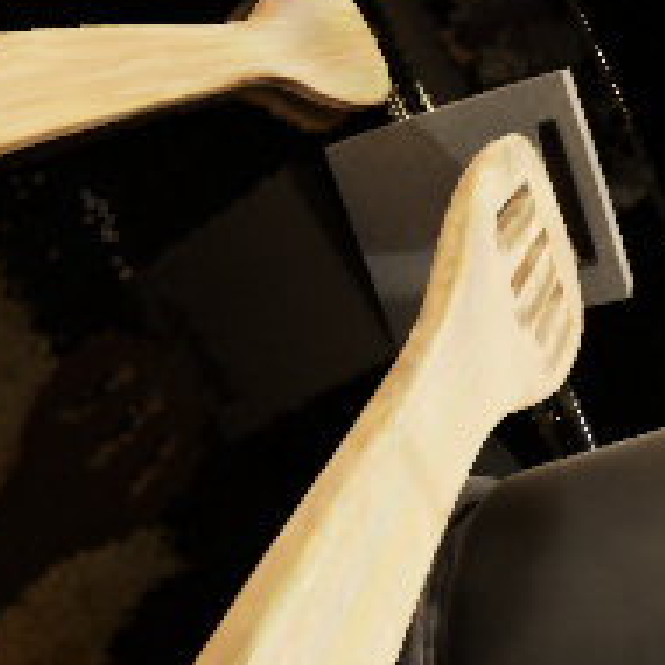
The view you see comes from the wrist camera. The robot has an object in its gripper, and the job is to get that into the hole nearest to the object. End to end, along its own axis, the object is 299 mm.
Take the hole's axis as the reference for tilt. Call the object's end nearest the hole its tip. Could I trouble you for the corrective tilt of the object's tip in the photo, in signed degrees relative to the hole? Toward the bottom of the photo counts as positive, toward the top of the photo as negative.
+4°

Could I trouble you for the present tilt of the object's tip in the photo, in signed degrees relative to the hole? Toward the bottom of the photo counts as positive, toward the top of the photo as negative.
-4°

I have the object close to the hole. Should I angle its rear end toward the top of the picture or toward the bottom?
Top

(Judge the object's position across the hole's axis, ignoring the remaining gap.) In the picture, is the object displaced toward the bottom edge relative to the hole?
Yes

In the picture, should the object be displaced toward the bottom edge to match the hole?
No
